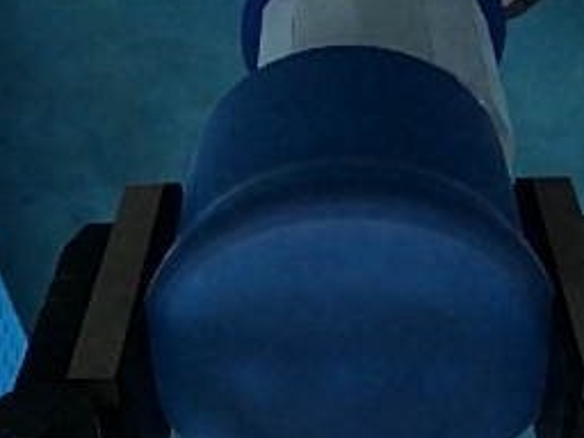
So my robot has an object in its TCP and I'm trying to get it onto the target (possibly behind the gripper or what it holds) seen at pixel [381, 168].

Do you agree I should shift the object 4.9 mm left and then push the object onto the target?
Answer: Not yet. That move goes the wrong way. Tilt the object's tail end 4° away from the camera, pivoting on its leading end. Move the object 4.9 mm right. Then slide it straight on.
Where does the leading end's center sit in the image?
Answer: (348, 183)
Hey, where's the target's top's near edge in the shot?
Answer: (377, 54)
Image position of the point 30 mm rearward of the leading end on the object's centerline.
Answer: (350, 328)
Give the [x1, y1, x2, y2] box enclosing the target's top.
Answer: [249, 55, 516, 263]
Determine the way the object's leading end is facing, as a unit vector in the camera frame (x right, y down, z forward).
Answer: [0.00, -0.56, 0.83]
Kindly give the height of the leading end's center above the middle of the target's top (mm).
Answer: 3.6 mm
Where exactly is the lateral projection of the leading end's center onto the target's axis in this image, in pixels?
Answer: (382, 183)
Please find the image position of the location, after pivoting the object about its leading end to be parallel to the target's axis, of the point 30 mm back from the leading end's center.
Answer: (352, 341)
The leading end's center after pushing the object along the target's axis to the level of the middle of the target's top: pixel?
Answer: (348, 167)
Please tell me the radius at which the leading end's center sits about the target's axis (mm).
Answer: 4.9 mm
